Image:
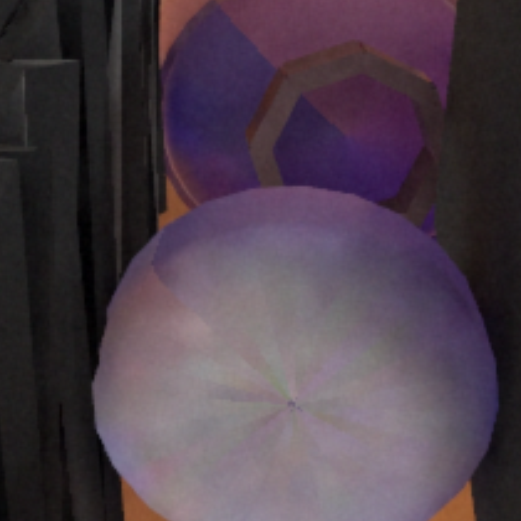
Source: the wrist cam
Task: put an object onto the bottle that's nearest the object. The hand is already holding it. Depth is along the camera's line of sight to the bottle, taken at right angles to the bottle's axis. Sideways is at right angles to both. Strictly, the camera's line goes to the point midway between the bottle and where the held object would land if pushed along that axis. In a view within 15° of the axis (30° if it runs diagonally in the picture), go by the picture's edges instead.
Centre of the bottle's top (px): (354, 154)
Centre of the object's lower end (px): (295, 339)
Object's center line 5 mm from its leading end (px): (295, 381)
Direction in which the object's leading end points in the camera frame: [0.00, -0.23, 0.97]
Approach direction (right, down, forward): [-0.11, -0.26, 0.96]
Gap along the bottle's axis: 23 mm
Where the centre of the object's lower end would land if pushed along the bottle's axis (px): (258, 195)

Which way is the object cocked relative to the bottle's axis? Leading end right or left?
Right

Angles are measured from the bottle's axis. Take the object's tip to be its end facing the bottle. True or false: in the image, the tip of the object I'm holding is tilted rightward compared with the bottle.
True

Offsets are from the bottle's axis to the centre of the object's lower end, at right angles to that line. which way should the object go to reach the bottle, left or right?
right

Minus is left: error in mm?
-7 mm

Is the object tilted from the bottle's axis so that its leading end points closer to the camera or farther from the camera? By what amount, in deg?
Farther, 4.1°

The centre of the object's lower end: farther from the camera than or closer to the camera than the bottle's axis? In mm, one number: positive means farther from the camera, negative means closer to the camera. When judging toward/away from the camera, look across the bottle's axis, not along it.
0
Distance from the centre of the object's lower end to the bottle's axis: 7 mm
